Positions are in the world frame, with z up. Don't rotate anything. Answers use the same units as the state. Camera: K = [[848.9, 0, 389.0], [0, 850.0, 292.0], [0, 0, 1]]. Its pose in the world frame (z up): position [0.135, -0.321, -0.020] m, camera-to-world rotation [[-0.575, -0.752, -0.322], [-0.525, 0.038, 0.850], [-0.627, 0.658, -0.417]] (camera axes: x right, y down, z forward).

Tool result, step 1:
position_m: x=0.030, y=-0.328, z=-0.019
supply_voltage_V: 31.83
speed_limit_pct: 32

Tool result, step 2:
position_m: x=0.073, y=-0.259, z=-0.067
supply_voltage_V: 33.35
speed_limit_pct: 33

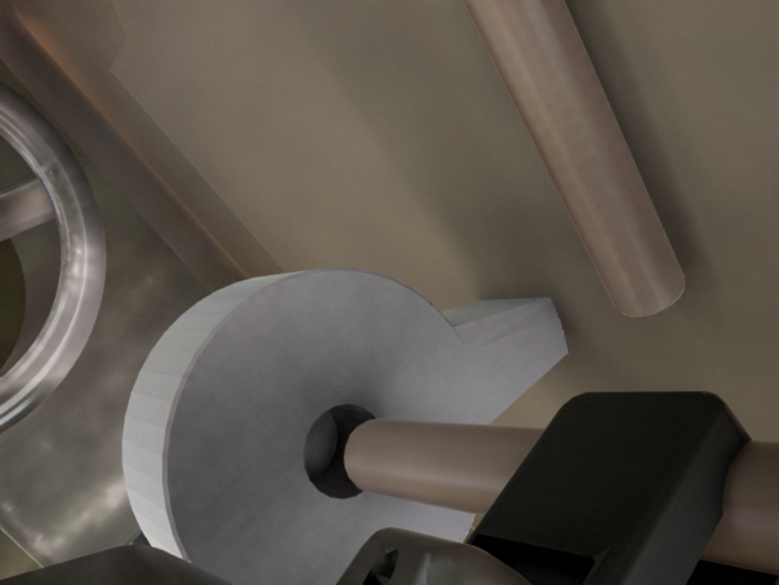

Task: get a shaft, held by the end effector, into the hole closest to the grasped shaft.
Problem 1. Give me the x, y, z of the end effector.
x=0.073, y=-0.259, z=-0.067
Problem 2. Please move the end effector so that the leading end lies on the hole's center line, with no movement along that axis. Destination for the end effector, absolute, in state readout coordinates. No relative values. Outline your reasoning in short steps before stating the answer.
Now at x=0.073, y=-0.259, z=-0.067
Move by x=0.001, y=0.000, z=0.001
x: 0.073 + 0.001 = 0.074
y: -0.259 + 0.000 = -0.259
z: -0.067 + 0.001 = -0.066
Answer: x=0.074, y=-0.259, z=-0.066
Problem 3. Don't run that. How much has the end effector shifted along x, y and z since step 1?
x=0.043, y=0.069, z=-0.048
